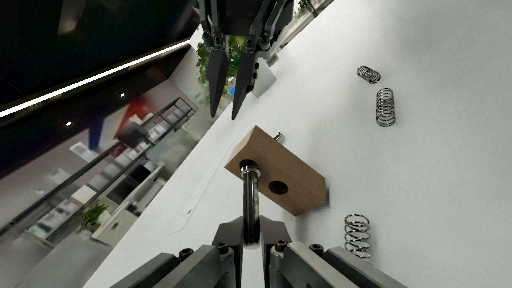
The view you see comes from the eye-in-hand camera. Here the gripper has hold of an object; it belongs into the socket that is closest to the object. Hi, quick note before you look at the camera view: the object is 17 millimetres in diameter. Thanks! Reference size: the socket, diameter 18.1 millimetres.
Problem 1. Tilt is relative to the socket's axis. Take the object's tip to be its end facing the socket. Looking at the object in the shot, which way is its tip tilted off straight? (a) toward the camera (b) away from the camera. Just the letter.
a

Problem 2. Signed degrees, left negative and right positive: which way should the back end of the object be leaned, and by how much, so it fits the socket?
-18°

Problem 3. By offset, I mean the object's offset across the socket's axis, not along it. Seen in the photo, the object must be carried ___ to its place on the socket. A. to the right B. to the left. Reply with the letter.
B
